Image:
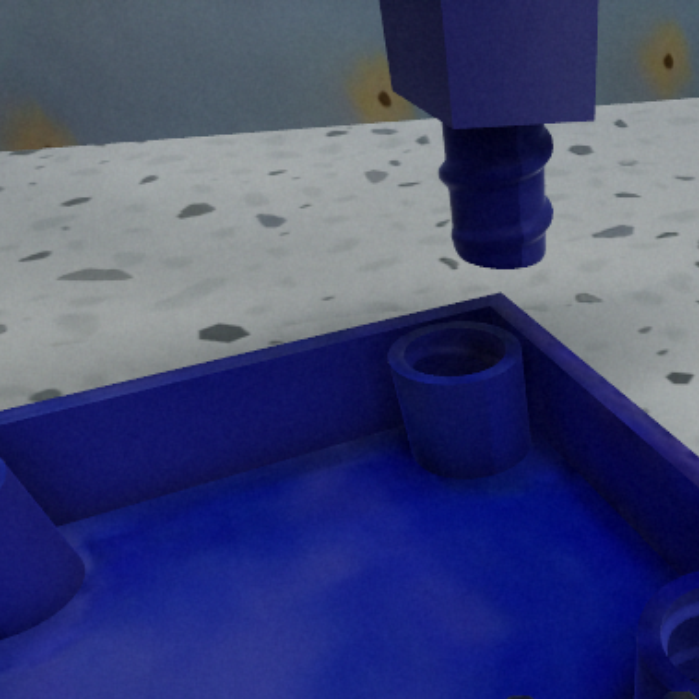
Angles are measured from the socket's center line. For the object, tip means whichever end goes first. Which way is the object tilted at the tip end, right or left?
Left
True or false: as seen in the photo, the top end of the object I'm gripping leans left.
False
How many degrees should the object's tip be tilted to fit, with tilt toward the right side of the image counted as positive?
4°
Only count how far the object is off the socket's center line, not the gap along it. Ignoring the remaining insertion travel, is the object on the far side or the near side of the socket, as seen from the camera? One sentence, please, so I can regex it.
It is on the far side.
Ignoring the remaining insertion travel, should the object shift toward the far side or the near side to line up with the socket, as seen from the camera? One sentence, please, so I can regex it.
It should shift toward the near side.
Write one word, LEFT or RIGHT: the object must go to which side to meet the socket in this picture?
LEFT
